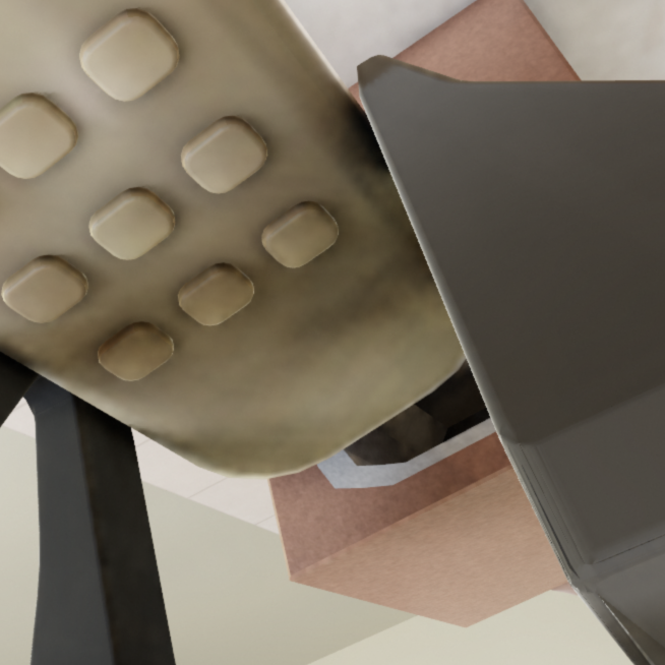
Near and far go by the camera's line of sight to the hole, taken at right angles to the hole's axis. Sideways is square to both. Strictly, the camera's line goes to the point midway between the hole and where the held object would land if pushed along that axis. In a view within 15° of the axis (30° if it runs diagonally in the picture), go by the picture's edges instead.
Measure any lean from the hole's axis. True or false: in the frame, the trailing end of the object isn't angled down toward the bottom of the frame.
True
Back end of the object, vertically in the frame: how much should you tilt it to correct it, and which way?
5°, down
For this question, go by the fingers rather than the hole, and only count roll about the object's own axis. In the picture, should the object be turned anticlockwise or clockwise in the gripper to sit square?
clockwise
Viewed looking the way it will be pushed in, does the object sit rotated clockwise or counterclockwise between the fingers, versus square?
counterclockwise
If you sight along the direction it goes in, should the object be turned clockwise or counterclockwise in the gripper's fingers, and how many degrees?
Clockwise, 5 degrees
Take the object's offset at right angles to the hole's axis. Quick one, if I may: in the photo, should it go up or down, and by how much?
Up, 12 mm
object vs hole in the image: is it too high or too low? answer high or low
low
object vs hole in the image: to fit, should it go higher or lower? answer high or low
high
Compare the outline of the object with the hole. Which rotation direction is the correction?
Clockwise
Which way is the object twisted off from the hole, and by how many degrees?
Counterclockwise, 6°
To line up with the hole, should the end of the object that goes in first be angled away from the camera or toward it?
away
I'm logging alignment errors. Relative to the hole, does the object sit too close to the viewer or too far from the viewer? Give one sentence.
It sits too far from the viewer.
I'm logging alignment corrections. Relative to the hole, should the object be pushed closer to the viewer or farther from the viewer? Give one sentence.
It should be pushed closer to the viewer.
